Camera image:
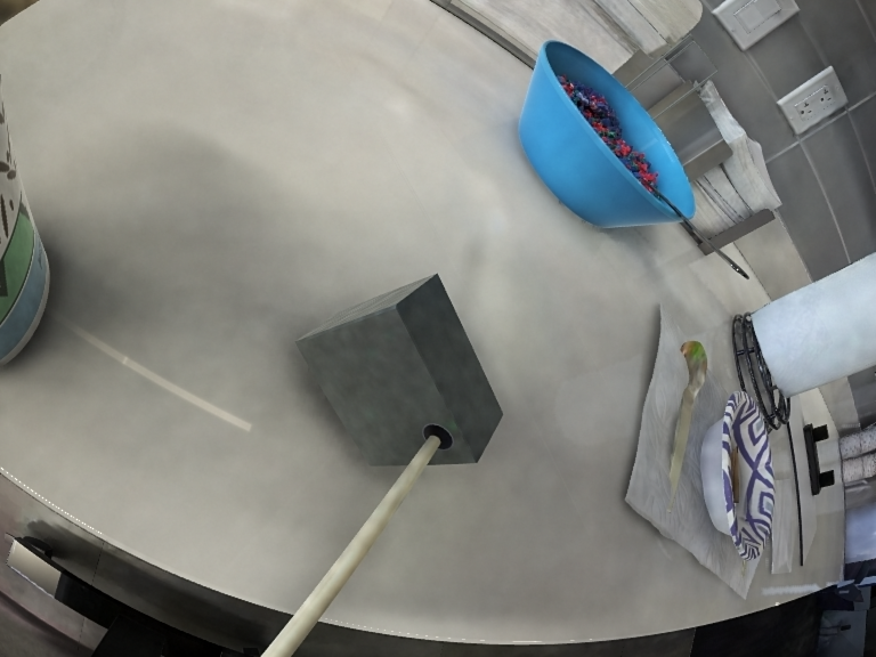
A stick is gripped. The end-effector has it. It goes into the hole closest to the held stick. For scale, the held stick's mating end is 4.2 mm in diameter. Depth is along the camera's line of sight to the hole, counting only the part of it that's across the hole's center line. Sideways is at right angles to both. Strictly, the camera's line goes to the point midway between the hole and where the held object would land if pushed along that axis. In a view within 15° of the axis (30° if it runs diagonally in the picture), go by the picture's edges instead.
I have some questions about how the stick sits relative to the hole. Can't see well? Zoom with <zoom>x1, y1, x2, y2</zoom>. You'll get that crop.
<zoom>360, 400, 480, 520</zoom>
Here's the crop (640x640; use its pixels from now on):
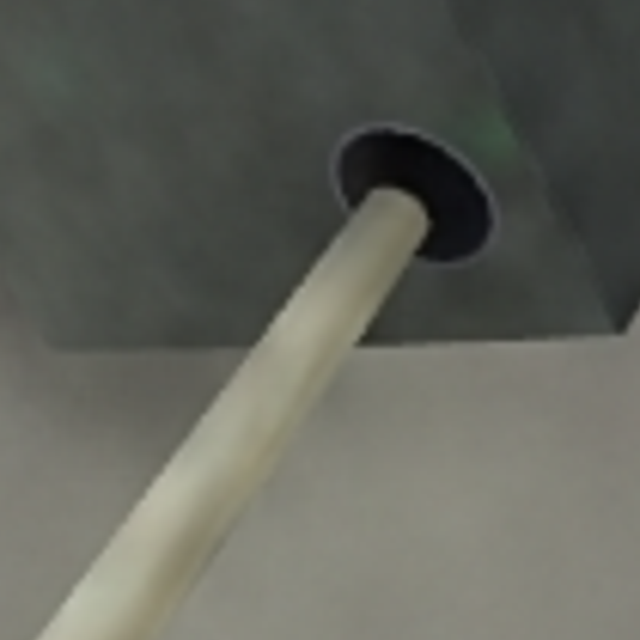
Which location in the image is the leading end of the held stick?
(405, 202)
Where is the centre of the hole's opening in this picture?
(413, 197)
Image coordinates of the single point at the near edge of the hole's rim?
(445, 151)
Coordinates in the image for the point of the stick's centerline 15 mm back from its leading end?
(249, 427)
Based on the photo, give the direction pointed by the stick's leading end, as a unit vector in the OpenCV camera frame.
[0.49, -0.57, 0.66]
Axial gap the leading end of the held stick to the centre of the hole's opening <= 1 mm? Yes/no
Yes
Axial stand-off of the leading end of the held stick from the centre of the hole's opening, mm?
0.7 mm
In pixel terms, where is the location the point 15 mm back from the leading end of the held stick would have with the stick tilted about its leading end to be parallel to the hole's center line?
(263, 402)
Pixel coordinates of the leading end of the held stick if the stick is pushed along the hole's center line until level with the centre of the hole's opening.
(410, 194)
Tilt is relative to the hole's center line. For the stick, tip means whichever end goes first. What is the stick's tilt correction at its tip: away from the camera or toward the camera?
The tip needs 11.3° away from the camera.
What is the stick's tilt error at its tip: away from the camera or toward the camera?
The tip is off by 11.3° toward the camera.
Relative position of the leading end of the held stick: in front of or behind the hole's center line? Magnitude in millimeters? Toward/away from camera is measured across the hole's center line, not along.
0.0 mm
